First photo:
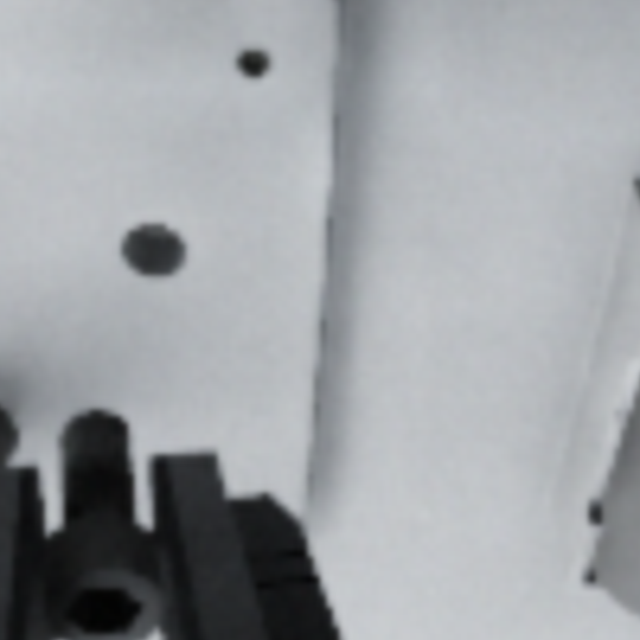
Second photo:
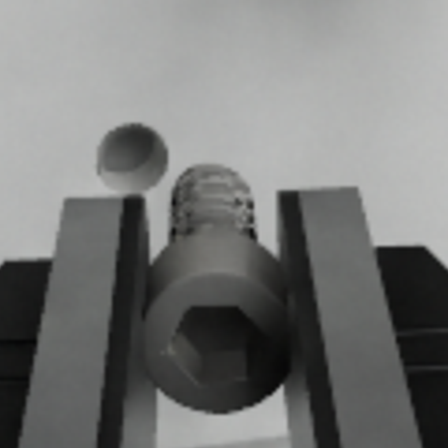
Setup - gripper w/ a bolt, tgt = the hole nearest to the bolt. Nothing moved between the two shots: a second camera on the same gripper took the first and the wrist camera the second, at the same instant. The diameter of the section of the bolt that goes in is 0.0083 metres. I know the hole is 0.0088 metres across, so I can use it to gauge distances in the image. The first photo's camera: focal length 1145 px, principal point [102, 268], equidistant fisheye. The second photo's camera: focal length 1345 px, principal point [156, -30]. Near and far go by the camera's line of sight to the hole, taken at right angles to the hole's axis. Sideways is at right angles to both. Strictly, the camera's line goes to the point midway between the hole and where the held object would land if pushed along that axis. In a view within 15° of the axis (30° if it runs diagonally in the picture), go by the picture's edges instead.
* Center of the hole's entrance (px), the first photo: [154, 251]
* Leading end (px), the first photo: [94, 435]
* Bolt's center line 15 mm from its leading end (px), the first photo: [99, 522]
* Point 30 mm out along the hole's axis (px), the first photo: [126, 402]
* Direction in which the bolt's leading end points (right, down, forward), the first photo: [-0.04, -0.51, 0.86]
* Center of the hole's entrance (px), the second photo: [132, 160]
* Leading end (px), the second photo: [211, 200]
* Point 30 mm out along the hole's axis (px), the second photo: [174, 241]
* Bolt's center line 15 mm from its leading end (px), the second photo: [214, 269]
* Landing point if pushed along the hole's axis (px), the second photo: [159, 123]
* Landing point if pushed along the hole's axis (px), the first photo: [128, 275]

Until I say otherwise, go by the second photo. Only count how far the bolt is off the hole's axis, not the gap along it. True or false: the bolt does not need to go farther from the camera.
False

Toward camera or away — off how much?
2.2 mm toward the camera.

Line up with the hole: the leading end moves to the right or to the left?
Left

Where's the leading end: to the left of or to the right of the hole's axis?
Right
